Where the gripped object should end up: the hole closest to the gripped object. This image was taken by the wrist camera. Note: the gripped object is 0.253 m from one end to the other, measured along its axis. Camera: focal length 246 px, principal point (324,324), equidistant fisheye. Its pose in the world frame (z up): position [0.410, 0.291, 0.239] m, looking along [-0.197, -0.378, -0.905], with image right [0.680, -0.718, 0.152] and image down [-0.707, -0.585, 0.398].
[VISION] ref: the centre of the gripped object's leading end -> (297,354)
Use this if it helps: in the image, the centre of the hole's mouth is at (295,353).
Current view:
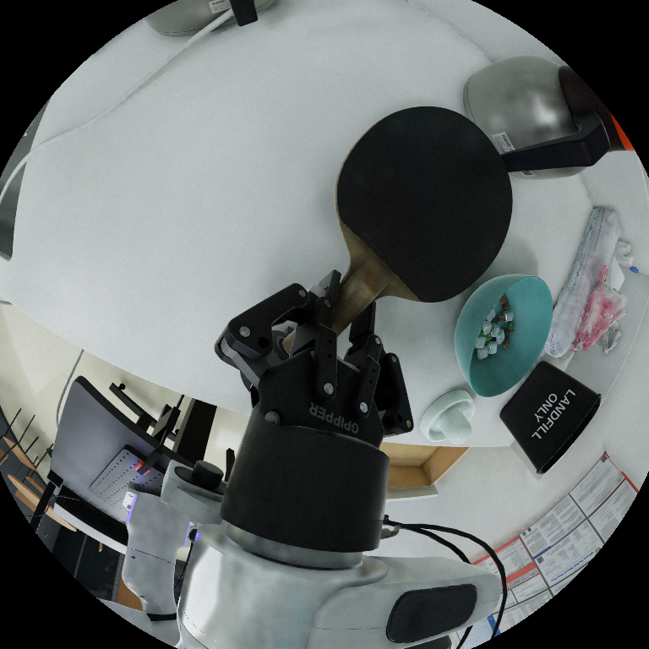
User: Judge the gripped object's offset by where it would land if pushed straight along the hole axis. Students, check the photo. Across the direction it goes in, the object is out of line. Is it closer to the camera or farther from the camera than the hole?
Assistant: Closer
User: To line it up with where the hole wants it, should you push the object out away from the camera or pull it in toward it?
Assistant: Push out
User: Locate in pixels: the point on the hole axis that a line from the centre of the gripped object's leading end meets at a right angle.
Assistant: (298,350)
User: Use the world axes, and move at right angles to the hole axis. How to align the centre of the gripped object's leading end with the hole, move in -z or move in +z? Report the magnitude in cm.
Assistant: 0.76 cm -z
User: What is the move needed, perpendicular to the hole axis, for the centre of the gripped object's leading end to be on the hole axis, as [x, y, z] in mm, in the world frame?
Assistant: [0.0, -1.5, -7.6]
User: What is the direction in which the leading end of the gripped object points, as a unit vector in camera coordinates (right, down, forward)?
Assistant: [-0.66, 0.71, 0.26]
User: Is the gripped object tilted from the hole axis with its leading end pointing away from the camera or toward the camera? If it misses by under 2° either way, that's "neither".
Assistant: away
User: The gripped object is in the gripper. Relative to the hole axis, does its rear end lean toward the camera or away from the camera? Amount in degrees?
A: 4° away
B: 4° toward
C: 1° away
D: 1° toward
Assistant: B
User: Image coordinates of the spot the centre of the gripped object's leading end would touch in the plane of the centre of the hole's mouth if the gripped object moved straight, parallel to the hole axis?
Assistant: (294,357)
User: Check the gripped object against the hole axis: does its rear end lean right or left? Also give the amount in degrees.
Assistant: 0°
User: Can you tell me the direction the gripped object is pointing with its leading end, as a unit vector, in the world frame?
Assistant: [-1.00, -0.04, -0.06]
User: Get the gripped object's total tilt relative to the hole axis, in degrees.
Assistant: 4
